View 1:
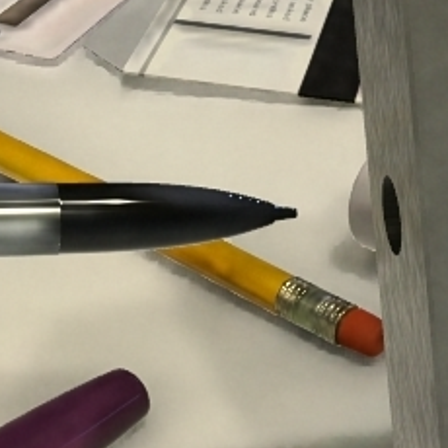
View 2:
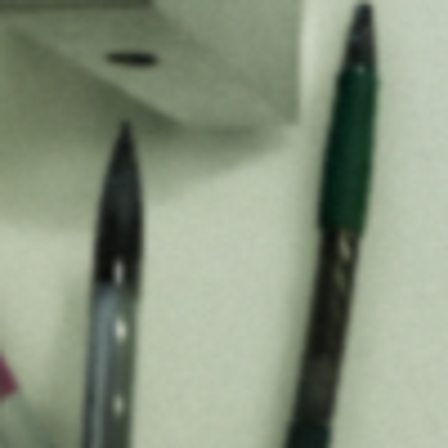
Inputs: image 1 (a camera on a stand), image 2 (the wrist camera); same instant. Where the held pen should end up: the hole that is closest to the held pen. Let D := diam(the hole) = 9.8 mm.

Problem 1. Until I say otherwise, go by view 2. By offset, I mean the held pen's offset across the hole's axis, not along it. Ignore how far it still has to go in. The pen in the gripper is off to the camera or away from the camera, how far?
To the camera, 1.9 mm.
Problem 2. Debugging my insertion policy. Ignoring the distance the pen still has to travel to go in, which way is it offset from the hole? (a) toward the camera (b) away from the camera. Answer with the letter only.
a
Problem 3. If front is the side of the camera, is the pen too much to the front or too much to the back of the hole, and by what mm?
Too much to the front, 1.9 mm.
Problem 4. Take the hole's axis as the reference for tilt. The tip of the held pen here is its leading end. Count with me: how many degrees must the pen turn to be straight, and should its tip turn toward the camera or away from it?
8 degrees, toward the camera.
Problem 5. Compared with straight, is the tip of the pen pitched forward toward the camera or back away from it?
The tip is pitched back away from the camera.
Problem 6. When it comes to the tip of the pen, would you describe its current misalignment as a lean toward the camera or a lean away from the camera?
Away
